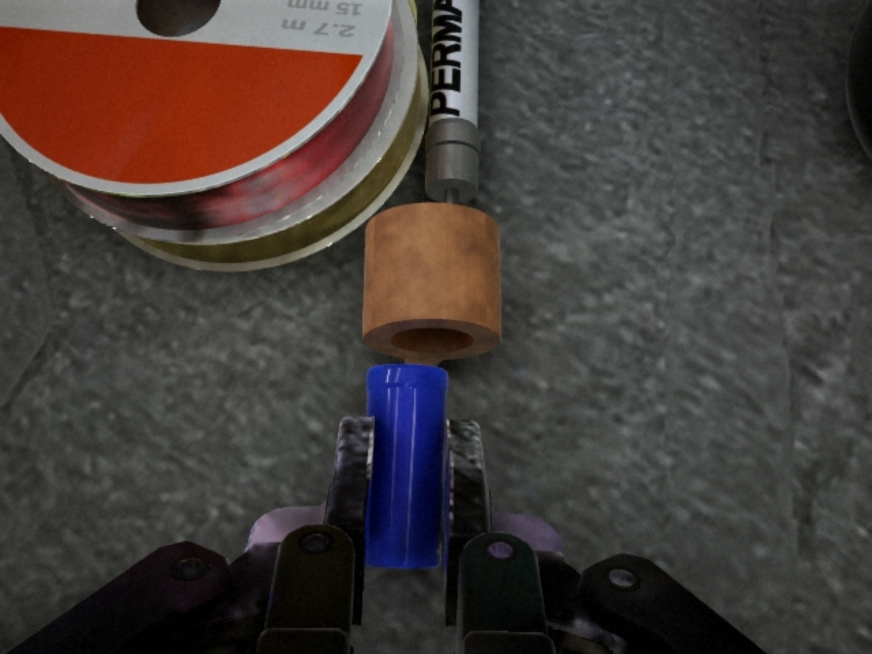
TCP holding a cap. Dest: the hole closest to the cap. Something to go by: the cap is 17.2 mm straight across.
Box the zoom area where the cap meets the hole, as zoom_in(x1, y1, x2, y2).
zoom_in(190, 230, 580, 620)
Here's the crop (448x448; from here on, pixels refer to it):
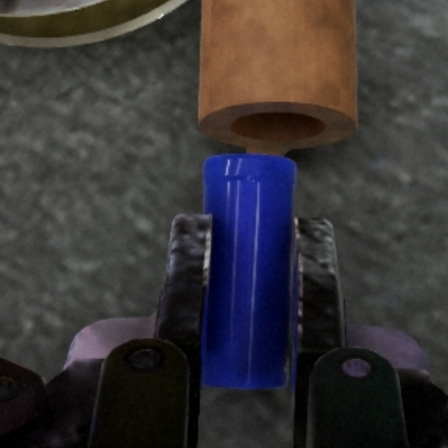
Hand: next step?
Tilt the cap's tail end 7° towards the camera, pivoting on its leading end. Shift the cap 5.2 mm right and 2.2 mm away from the camera. Then slide it straight in.
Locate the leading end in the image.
(249, 159)
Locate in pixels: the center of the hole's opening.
(277, 127)
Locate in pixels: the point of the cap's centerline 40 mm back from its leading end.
(243, 384)
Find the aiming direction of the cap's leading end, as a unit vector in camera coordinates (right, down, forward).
[0.02, -0.98, 0.20]
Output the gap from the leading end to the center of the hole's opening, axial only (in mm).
7.1 mm
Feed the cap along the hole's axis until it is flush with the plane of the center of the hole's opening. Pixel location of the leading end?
(250, 123)
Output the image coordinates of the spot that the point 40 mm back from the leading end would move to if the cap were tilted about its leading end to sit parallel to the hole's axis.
(246, 383)
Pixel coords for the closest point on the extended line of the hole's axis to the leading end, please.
(277, 163)
